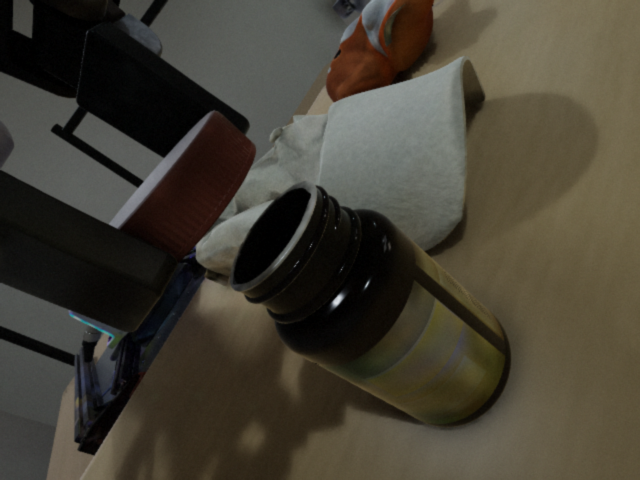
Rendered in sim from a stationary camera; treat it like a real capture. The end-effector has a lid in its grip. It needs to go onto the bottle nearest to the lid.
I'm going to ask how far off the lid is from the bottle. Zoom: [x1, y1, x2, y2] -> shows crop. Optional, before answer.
[80, 80, 440, 440]
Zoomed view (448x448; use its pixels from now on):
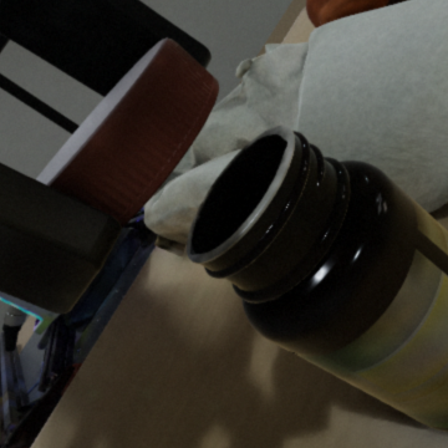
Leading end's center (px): (141, 165)
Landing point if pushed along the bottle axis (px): (225, 220)
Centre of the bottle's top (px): (236, 189)
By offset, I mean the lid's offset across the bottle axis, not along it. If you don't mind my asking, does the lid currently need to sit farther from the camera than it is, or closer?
farther
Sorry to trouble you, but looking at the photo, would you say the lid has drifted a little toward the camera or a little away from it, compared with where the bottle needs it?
toward
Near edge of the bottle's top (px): (264, 205)
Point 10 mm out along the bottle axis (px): (197, 162)
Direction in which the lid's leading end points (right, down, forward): [0.66, 0.58, 0.48]
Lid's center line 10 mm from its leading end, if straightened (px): (90, 131)
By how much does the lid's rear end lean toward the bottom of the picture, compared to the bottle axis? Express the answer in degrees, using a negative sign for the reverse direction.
-3
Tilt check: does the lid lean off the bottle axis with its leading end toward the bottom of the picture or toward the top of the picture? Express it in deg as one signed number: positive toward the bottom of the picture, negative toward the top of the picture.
+3
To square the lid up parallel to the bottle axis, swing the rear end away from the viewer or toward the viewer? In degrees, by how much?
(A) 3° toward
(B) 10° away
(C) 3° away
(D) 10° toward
C
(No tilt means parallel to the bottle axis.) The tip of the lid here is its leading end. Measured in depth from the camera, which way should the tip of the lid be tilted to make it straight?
Toward the camera
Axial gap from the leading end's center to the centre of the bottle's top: 19 mm
